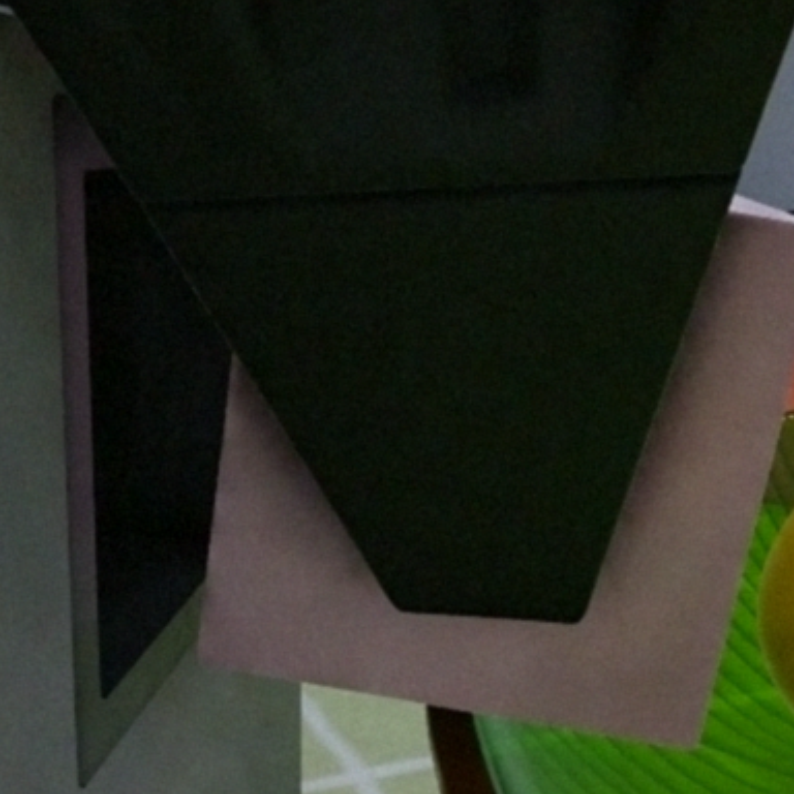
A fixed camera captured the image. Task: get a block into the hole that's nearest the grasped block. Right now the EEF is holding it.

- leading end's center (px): (250, 365)
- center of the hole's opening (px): (176, 400)
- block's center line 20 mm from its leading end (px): (512, 405)
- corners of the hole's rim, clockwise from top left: (82, 164), (234, 167), (237, 551), (100, 702)
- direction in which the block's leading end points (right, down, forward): [-0.98, -0.15, 0.10]
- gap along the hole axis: 6.2 mm
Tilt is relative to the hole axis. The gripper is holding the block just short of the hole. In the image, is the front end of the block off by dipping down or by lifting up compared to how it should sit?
up
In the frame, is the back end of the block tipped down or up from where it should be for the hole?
down
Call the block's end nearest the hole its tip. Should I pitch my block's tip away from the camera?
Yes.
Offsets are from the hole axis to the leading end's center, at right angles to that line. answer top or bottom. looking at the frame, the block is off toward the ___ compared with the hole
top
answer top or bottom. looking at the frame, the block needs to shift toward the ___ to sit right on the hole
bottom
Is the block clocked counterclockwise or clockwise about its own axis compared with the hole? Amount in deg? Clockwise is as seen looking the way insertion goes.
counterclockwise, 3 degrees
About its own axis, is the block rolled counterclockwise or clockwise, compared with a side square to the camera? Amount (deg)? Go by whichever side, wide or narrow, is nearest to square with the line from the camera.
counterclockwise, 13 degrees
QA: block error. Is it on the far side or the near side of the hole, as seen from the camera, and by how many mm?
Near side, 1.0 mm
